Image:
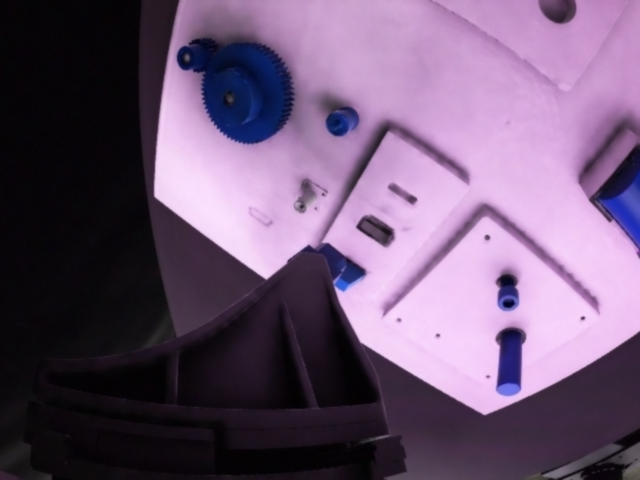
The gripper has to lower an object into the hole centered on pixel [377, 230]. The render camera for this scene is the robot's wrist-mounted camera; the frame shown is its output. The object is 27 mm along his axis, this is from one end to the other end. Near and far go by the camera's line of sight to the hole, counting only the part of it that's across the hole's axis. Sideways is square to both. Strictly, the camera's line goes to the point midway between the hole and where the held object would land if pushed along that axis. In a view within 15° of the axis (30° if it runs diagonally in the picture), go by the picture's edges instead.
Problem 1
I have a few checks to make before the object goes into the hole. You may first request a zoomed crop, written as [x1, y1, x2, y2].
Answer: [280, 150, 420, 290]
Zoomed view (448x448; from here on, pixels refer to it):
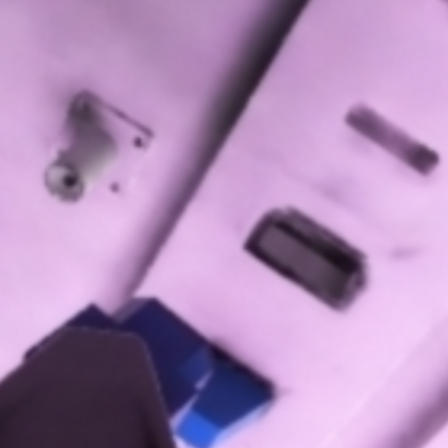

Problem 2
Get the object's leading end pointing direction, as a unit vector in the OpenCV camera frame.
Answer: [0.56, -0.42, 0.71]

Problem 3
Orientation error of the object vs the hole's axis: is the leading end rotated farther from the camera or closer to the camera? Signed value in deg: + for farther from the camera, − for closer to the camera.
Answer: +1

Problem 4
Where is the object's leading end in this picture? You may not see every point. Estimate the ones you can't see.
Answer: (171, 336)

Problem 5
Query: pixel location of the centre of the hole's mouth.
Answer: (310, 256)

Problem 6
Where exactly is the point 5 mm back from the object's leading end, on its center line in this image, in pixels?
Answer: (154, 351)

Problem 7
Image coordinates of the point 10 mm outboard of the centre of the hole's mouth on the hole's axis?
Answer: (294, 286)

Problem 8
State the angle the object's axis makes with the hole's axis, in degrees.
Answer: 11
